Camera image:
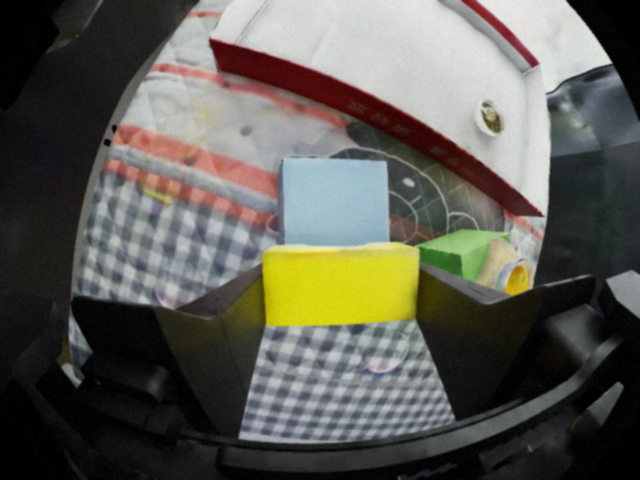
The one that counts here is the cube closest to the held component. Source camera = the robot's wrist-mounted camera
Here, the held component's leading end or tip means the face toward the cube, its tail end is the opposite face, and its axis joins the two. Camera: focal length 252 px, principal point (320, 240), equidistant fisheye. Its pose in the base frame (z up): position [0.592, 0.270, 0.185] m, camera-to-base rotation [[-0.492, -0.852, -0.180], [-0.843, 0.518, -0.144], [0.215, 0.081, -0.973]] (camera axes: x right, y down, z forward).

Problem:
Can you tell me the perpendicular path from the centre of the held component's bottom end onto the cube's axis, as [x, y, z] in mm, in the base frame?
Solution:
[21.2, -19.2, 0.0]
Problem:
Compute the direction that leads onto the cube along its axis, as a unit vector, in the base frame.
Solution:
[0.00, 0.00, -1.00]
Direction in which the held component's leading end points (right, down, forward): [-0.02, -0.08, 1.00]
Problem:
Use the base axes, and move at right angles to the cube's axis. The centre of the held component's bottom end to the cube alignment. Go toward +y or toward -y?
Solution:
-y
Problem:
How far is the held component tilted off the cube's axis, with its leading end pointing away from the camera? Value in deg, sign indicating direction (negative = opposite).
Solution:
11
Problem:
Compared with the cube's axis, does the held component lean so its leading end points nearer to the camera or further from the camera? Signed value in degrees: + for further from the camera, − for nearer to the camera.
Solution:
11
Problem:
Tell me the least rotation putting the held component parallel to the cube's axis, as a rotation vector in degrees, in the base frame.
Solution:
[10, -6, 0]
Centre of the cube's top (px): (340, 214)
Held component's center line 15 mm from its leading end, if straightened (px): (347, 281)
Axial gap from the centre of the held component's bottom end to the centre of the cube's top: 15.0 mm
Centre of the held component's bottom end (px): (337, 273)
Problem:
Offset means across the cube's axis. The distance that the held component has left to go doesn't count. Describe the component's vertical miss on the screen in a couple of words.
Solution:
Too far down
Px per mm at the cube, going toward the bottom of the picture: 1.9
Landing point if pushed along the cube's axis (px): (329, 268)
